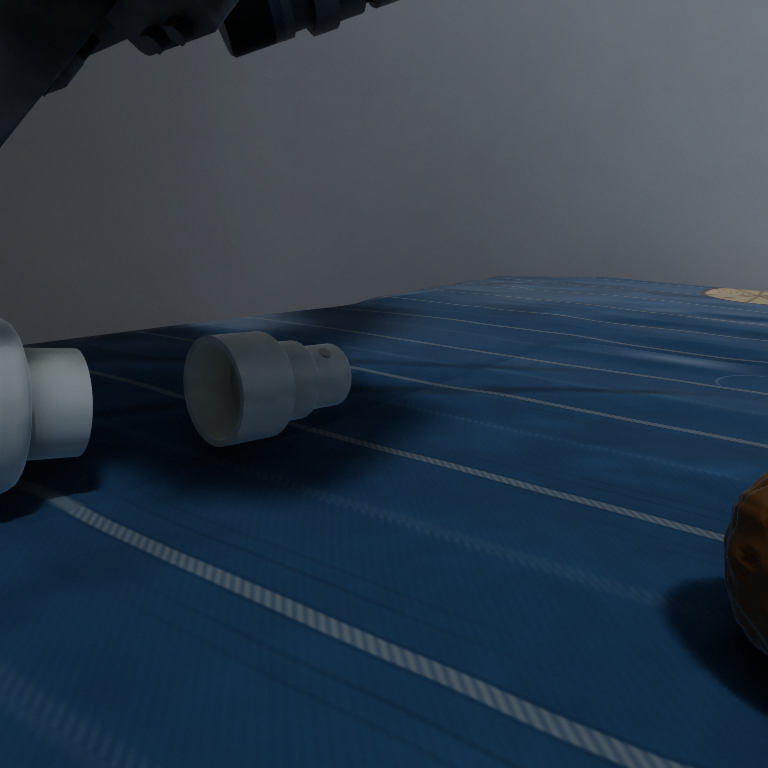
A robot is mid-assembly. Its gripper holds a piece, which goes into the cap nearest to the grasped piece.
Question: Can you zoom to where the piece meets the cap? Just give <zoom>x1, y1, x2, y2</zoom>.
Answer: <zoom>0, 210, 370, 580</zoom>
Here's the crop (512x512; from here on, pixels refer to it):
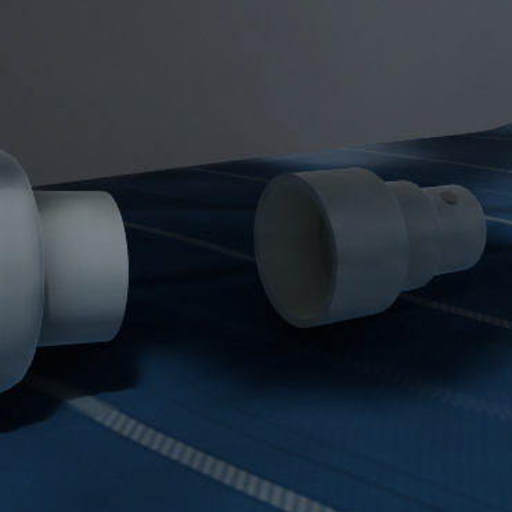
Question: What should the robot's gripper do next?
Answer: Tilt the piece's tail end 6° down in the image and 4° towards the camera, pivoting on its leading end. Move the piece 2 mm down in the image and 1 mm away from the camera. Then slide it straight in.
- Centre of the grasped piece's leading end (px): [103, 266]
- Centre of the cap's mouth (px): [293, 251]
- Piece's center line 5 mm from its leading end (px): [65, 267]
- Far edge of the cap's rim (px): [259, 255]
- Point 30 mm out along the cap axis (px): [103, 278]
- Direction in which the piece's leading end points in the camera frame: [0.78, -0.02, 0.63]
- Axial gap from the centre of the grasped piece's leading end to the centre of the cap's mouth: 30 mm
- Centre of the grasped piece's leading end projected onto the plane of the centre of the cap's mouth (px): [294, 240]
